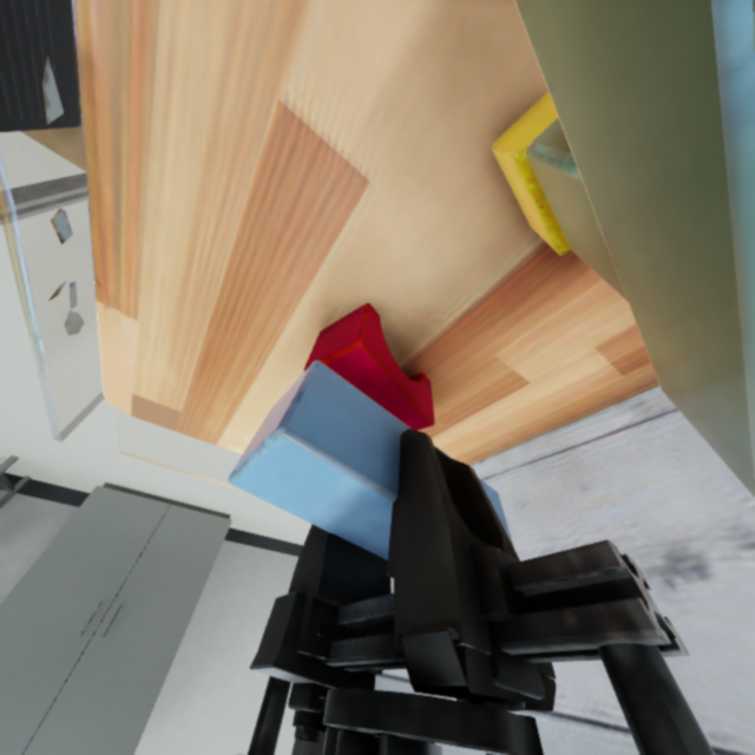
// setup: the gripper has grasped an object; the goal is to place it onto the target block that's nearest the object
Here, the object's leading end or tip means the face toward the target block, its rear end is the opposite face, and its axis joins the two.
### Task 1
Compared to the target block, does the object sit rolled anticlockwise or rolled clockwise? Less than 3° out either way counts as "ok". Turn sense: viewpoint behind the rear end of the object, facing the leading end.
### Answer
Anticlockwise

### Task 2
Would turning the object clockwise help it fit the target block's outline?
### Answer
Yes.

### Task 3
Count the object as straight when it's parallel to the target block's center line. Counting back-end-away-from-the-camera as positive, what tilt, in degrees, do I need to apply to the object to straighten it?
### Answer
10 degrees

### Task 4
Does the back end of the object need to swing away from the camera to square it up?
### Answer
Yes

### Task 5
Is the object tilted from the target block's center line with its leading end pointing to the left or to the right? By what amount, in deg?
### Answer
Right, 1°
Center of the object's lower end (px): (393,452)
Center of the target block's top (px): (374,401)
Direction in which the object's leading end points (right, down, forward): [0.10, -0.58, 0.81]
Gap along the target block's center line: 24.4 mm
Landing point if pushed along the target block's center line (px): (395,402)
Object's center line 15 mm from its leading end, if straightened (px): (391,493)
